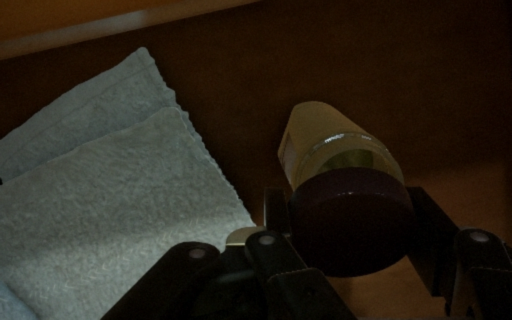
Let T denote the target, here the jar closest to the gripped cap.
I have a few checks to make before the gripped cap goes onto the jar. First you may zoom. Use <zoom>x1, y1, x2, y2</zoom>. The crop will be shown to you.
<zoom>180, 70, 430, 320</zoom>
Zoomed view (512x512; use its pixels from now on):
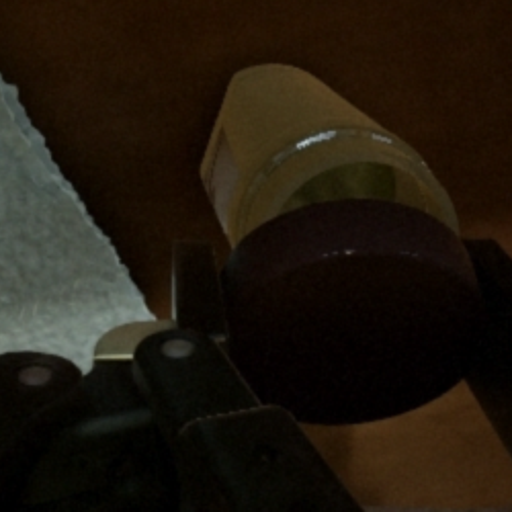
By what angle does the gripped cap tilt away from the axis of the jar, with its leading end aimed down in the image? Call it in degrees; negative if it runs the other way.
-25
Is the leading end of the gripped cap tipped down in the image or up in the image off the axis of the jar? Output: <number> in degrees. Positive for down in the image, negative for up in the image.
-25
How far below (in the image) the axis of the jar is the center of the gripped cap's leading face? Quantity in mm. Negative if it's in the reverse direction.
2.5
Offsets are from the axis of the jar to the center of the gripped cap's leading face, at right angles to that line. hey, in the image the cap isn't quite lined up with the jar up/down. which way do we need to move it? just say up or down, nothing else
up
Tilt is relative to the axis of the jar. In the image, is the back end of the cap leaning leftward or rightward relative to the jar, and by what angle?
Leftward, 3°
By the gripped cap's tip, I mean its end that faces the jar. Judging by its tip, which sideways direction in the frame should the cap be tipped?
Left
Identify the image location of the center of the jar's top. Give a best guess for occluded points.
(358, 251)
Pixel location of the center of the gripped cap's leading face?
(339, 292)
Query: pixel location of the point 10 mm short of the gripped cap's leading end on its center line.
(348, 338)
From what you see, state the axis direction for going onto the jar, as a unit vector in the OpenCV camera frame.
[-0.07, -0.28, 0.96]
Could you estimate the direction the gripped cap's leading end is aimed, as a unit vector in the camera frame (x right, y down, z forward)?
[0.00, -0.66, 0.75]
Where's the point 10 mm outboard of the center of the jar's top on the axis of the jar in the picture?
(374, 271)
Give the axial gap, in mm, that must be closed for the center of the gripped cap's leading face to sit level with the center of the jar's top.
12.9 mm
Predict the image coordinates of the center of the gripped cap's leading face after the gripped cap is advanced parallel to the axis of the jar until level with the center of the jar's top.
(321, 265)
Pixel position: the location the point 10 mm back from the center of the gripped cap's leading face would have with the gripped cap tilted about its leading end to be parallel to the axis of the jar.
(355, 317)
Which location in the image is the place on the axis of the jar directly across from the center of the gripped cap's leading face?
(379, 278)
